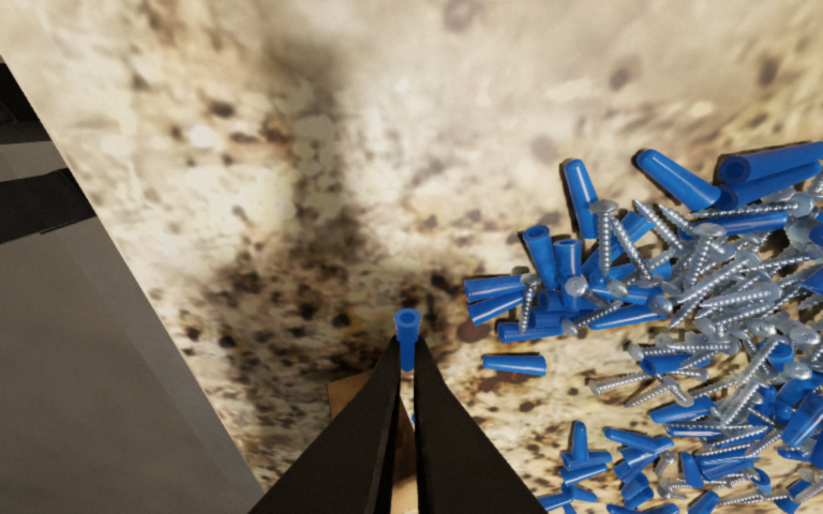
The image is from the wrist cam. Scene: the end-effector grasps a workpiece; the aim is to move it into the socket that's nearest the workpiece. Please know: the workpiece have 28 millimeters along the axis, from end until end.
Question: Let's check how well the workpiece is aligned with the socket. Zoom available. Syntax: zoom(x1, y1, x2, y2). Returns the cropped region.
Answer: zoom(310, 270, 500, 460)
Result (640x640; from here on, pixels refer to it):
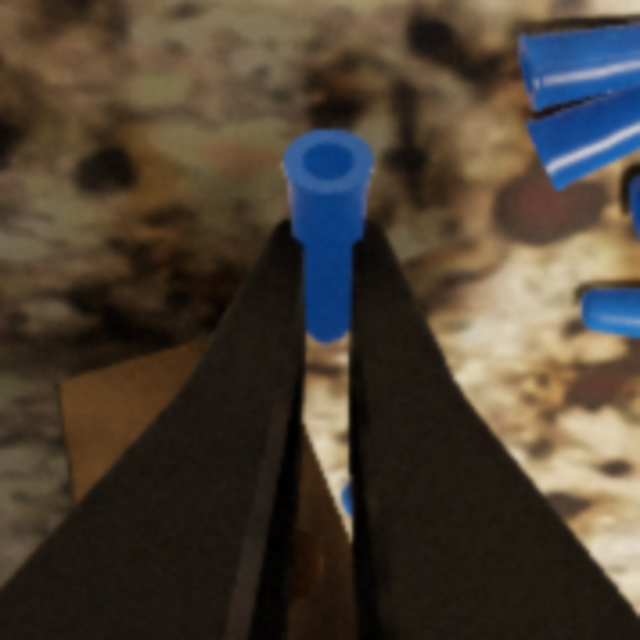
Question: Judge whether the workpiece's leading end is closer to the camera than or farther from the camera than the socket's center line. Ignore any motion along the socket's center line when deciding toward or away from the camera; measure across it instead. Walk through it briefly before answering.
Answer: Leading end at (327, 329), socket at (286, 563)
Gap along the axis ≈ 22.3 mm
Pushed straight in, it lands at (323, 448)
Its miss has a component of 115.0 px farther from the camera
Scale that way ≈ 7.92 px/mm
Offset = 115.0 / 7.92 = 14.5 mm
=> Farther
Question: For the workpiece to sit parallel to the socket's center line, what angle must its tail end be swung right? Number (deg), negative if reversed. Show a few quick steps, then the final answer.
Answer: Leading end at (327, 329)
20 mm back along its center line: (328, 213)
If it were straight, that would be at (331, 201)
The difference has a component of 3.4 px left
At about 9.16 px/mm, that's 3.4 / 9.16 = 0.4 mm
Its tail end leans asin(0.4 / 20) = 1° that way, so its leading end points right
=> 1
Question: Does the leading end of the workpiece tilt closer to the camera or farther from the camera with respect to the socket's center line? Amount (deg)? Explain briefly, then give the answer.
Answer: Leading end at (327, 329)
20 mm back along its center line: (328, 213)
If it were straight, that would be at (331, 201)
The difference has a component of 11.3 px closer to the camera
At about 6.42 px/mm, that's 11.3 / 6.42 = 1.8 mm
Its tail end leans asin(1.8 / 20) = 5° that way, so its leading end points farther from the camera
=> 5° farther
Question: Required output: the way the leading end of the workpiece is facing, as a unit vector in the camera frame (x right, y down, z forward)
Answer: [-0.01, 0.84, 0.54]
